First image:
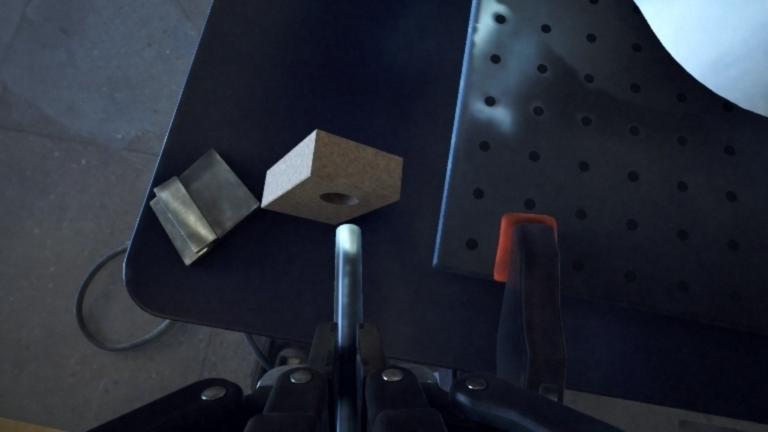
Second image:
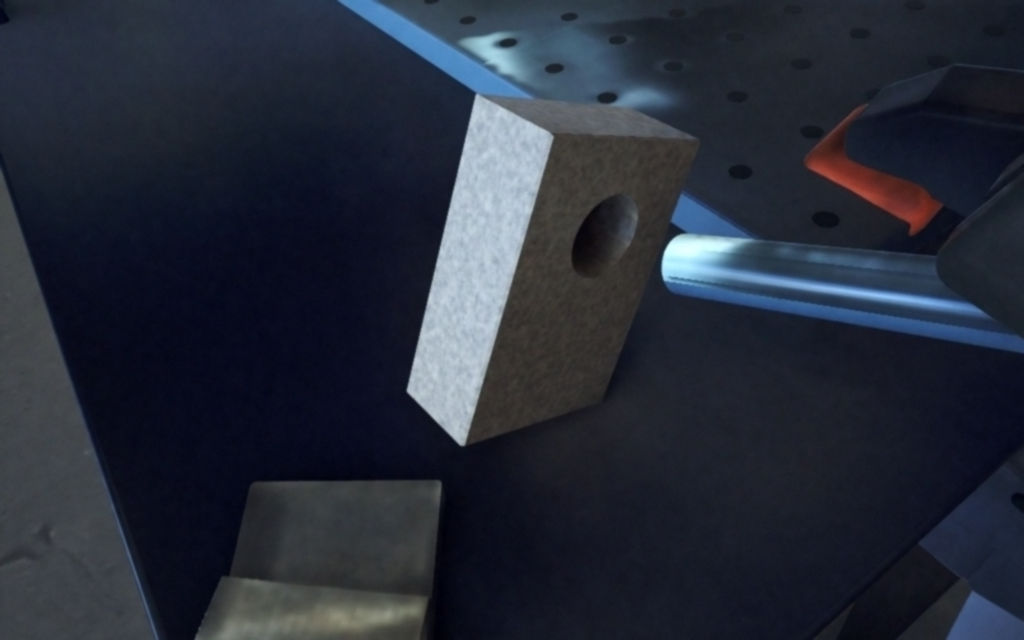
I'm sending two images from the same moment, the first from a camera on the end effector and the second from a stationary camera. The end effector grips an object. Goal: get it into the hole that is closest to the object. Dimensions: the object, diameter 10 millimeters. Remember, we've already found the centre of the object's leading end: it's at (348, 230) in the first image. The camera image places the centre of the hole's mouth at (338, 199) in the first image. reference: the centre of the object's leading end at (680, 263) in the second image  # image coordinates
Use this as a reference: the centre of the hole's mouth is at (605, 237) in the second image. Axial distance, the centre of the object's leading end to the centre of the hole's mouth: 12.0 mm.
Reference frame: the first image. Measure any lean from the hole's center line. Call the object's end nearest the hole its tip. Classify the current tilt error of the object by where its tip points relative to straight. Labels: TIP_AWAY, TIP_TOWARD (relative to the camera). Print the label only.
TIP_AWAY

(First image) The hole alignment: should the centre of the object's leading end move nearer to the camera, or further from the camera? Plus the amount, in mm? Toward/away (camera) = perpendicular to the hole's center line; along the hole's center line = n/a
Nearer, 2.0 mm

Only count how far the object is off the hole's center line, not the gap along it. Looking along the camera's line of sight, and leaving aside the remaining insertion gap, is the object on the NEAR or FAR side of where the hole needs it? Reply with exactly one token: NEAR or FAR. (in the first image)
FAR

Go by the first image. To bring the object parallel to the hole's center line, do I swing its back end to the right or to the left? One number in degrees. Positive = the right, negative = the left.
-5

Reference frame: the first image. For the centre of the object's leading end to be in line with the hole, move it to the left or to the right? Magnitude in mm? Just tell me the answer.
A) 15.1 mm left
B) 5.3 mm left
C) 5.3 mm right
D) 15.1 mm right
B

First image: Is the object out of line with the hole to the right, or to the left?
right
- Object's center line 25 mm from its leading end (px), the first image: (348, 286)
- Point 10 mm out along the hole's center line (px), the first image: (335, 223)
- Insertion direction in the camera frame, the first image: [0.09, -0.96, 0.27]
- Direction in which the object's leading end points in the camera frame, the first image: [-0.04, -0.80, 0.59]
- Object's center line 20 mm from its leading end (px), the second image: (790, 278)
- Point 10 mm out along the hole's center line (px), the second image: (649, 263)
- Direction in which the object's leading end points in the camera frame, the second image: [-0.62, -0.16, 0.77]
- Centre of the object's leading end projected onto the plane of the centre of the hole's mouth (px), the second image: (627, 232)
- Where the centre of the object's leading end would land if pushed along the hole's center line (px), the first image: (351, 202)

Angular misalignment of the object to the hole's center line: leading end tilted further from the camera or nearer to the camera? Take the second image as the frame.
Further

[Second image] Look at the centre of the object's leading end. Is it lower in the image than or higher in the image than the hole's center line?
Higher

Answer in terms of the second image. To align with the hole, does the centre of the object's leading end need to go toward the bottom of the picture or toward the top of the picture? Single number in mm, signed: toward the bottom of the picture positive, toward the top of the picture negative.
2.6
